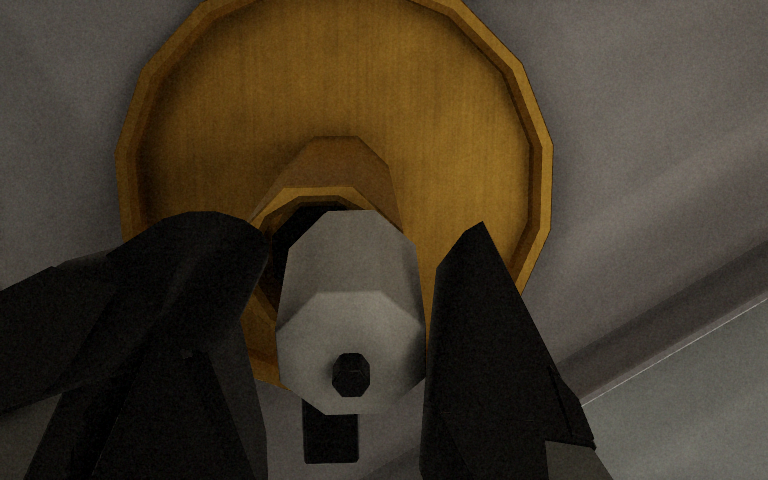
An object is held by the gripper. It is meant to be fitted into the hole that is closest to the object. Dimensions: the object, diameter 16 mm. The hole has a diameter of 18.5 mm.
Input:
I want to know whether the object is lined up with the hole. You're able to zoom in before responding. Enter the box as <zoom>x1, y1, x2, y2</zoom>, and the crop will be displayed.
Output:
<zoom>120, 60, 540, 480</zoom>
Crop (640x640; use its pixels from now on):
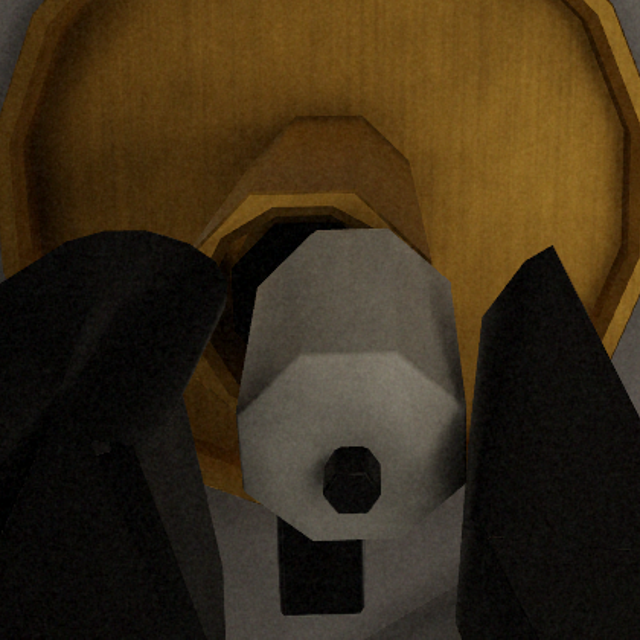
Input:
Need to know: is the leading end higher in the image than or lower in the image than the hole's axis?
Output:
higher
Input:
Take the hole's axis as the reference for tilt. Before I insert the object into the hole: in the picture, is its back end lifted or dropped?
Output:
Dropped
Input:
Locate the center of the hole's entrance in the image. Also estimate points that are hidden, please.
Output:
[306, 315]
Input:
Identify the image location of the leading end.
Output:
[355, 302]
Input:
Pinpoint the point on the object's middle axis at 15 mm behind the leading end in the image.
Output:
[353, 396]
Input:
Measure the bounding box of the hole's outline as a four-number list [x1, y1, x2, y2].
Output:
[200, 212, 411, 415]
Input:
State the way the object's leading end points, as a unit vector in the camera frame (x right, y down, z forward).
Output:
[-0.02, -0.46, 0.89]
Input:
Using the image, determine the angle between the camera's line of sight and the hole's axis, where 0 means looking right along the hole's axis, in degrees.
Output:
15.2
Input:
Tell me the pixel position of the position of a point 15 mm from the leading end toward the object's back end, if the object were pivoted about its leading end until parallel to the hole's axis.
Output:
[353, 351]
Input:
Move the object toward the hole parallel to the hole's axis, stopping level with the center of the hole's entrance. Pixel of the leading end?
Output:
[356, 287]
